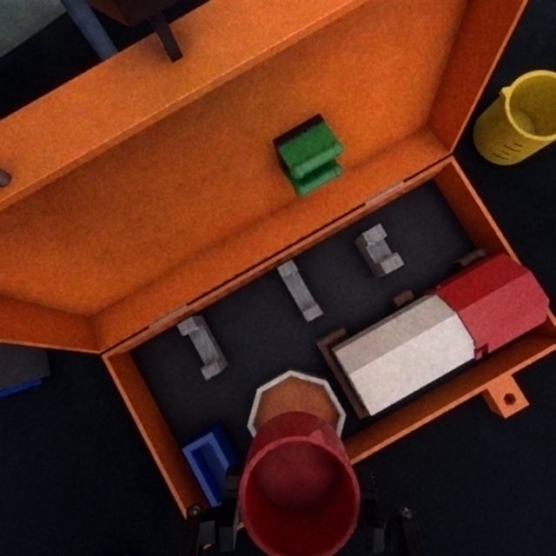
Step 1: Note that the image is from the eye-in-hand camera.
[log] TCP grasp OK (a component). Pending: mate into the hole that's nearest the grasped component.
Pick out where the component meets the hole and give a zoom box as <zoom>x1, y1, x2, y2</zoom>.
<zoom>180, 306, 430, 556</zoom>
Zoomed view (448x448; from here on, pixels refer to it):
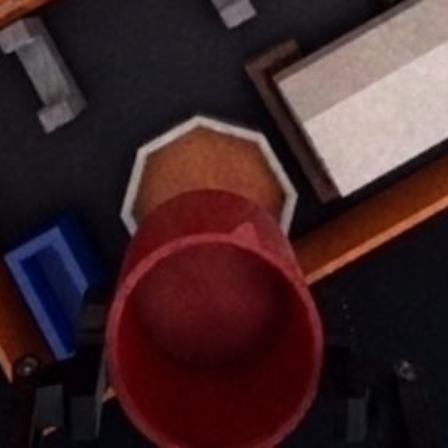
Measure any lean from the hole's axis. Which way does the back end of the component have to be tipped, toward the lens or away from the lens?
Away from the lens
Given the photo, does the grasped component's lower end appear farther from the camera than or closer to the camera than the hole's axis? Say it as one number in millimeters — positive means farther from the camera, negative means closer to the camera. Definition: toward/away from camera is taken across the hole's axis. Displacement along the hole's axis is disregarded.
+6
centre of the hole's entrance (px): (208, 205)
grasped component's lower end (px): (209, 278)
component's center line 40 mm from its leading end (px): (213, 342)
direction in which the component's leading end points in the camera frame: [0.03, 0.10, 1.00]
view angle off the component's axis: 22°
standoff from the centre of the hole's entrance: 51 mm
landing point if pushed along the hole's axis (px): (207, 221)
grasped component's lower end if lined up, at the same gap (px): (210, 258)
